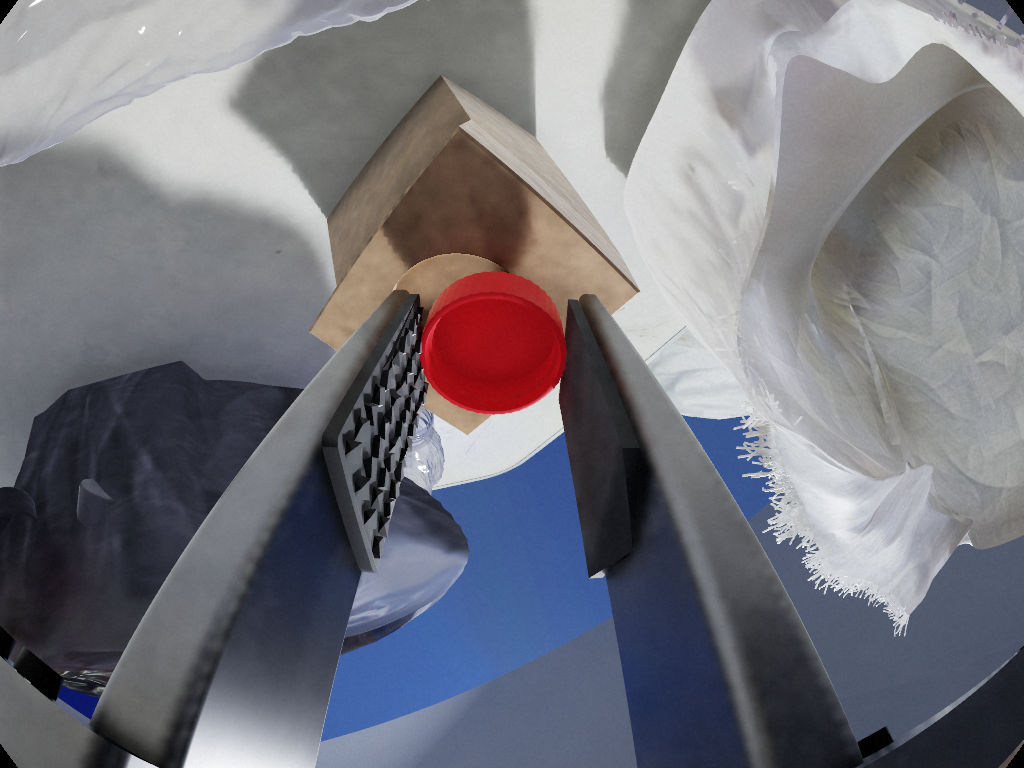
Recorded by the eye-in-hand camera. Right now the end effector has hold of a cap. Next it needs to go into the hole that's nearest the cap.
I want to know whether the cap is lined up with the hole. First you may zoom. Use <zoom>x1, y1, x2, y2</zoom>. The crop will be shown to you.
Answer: <zoom>260, 70, 620, 430</zoom>
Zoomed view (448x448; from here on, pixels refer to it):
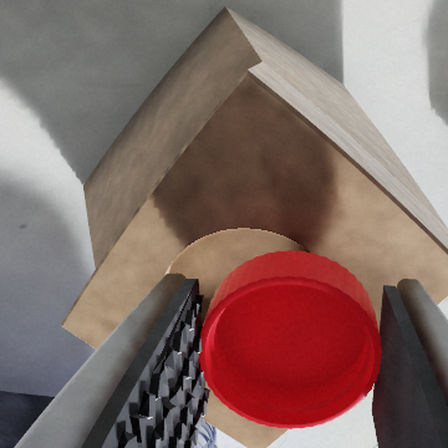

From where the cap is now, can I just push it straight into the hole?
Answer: No. Move the cap 8.5 mm left and 3.4 mm farther from the camera. Then push it straight in.
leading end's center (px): [291, 325]
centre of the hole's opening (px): [247, 314]
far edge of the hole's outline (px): [238, 385]
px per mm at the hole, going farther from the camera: 4.4
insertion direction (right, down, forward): [0.02, -0.62, 0.78]
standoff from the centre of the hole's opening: 6.9 mm
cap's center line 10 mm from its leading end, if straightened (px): [288, 356]
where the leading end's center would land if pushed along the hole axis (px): [293, 306]
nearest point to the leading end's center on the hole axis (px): [243, 332]
